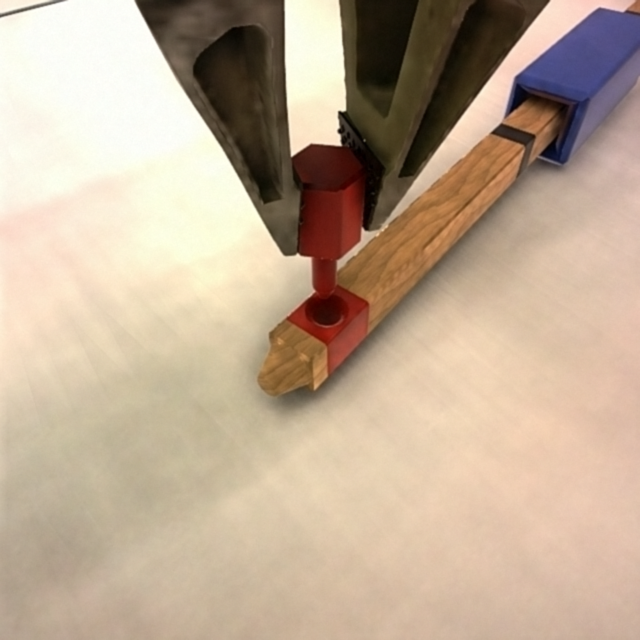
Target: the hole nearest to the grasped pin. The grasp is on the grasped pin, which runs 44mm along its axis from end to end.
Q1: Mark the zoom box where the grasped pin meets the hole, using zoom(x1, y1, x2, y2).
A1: zoom(240, 180, 390, 330)
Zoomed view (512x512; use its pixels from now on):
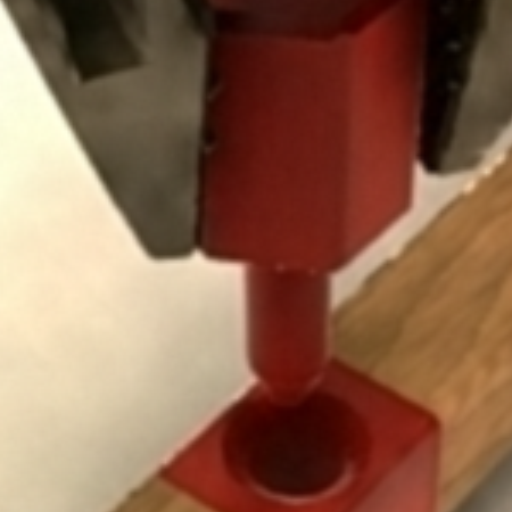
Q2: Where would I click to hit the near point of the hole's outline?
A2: [297, 496]
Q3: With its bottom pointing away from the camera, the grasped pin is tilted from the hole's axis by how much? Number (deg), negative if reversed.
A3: 1
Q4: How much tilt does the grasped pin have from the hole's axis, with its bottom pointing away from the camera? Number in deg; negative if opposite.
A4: 1
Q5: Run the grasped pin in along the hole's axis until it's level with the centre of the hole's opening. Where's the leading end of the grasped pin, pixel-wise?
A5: [288, 416]
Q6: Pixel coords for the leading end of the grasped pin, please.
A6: [287, 395]
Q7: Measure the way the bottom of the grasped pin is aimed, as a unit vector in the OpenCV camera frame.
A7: [0.00, 0.63, 0.77]
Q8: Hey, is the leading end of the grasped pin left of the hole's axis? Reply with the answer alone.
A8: yes
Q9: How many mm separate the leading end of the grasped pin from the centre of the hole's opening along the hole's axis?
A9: 3 mm
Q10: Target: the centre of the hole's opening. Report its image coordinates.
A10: [296, 443]
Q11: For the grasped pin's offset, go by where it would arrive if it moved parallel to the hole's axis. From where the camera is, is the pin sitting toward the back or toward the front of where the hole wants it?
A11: back
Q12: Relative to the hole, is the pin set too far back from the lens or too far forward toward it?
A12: Too far back from the lens, 3 mm.
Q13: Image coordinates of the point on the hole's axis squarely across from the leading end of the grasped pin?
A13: [296, 422]
